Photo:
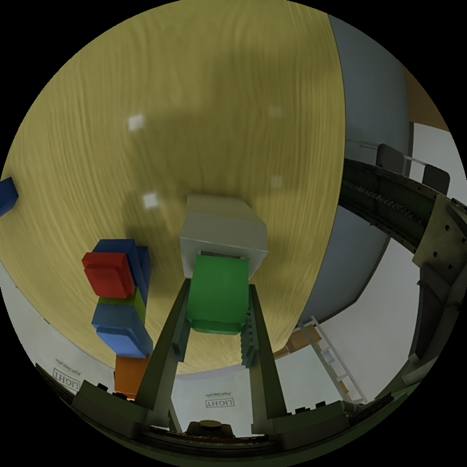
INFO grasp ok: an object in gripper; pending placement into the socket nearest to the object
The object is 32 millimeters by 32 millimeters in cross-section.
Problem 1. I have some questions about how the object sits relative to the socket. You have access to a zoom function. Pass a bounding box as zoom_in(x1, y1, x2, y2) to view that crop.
zoom_in(170, 230, 300, 360)
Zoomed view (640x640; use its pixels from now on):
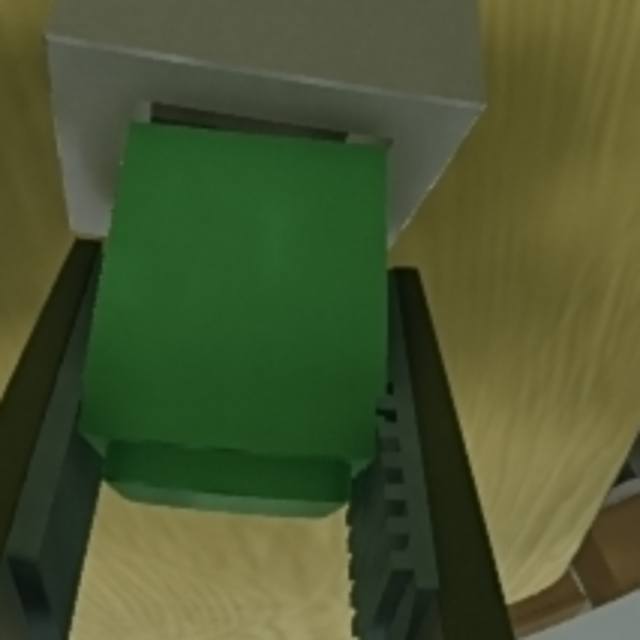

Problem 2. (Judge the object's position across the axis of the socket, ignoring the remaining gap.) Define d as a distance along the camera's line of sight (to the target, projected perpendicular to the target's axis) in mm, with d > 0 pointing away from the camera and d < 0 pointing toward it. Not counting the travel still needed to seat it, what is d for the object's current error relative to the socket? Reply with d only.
-3

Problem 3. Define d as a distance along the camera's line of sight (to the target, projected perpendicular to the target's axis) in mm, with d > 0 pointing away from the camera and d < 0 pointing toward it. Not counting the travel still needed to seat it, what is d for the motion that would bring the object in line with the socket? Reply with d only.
3

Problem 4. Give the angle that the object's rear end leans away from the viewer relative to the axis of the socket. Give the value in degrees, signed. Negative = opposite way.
0

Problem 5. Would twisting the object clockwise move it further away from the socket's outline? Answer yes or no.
No

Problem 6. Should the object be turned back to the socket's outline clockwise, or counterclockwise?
clockwise

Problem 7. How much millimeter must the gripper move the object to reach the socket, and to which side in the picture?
1 mm to the left

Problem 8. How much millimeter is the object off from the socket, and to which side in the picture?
1 mm to the right

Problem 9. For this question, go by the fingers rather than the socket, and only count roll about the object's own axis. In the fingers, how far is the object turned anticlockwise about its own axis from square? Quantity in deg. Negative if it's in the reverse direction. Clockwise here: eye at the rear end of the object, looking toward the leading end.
0

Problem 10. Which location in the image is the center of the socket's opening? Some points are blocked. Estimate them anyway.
(248, 181)

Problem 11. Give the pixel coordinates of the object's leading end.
(253, 191)

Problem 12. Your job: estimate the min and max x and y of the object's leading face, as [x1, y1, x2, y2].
[129, 119, 387, 246]

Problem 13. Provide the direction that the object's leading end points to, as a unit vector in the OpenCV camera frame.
[0.05, -0.77, 0.64]

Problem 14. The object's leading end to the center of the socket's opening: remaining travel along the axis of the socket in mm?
3 mm

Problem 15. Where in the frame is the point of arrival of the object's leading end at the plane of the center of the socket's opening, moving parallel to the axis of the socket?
(255, 171)

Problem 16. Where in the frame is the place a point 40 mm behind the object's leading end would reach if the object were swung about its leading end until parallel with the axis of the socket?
(223, 478)

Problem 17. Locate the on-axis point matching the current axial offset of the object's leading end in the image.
(246, 201)
